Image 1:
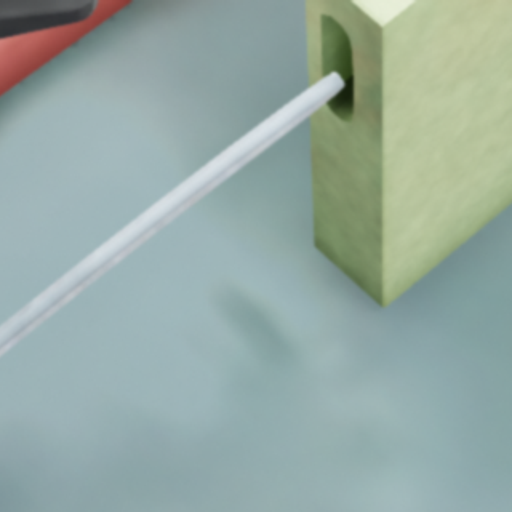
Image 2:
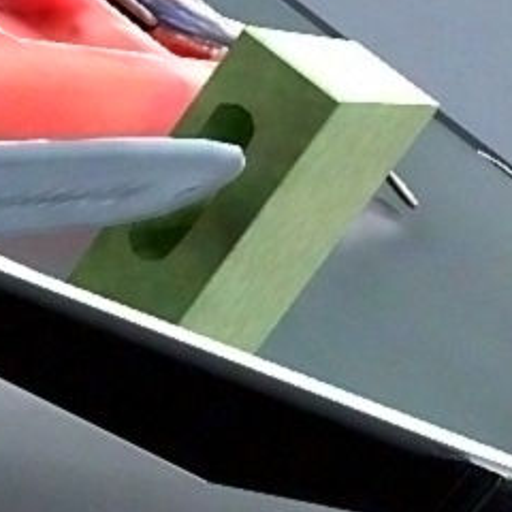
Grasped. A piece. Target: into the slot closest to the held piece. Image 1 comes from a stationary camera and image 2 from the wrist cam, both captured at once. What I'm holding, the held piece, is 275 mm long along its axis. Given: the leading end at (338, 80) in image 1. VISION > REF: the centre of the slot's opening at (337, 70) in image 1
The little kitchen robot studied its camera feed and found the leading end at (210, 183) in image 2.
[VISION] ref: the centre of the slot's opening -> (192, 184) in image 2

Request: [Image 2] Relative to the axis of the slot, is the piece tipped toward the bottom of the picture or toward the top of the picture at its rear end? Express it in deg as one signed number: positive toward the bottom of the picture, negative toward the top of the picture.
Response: -1
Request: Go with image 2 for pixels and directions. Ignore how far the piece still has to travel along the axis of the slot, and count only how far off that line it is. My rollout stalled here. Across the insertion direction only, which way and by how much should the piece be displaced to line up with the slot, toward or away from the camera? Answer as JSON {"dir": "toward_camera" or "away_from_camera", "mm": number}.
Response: {"dir": "away_from_camera", "mm": 3}
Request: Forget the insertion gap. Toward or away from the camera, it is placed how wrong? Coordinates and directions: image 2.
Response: Too much toward the camera
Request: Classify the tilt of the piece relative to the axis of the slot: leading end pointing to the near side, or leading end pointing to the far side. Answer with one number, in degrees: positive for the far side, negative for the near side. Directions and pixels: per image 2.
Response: 0
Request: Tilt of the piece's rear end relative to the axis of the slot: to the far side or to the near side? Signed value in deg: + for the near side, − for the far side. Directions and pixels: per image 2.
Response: 0
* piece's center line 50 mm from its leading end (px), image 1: (78, 281)
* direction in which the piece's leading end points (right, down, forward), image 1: [0.73, -0.59, 0.35]
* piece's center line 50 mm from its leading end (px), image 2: (45, 191)
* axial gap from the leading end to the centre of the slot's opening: 2 mm
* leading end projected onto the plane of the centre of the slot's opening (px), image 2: (215, 183)
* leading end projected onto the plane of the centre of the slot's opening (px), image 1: (349, 72)
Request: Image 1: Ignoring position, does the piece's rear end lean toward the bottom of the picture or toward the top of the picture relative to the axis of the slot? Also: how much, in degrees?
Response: 0°
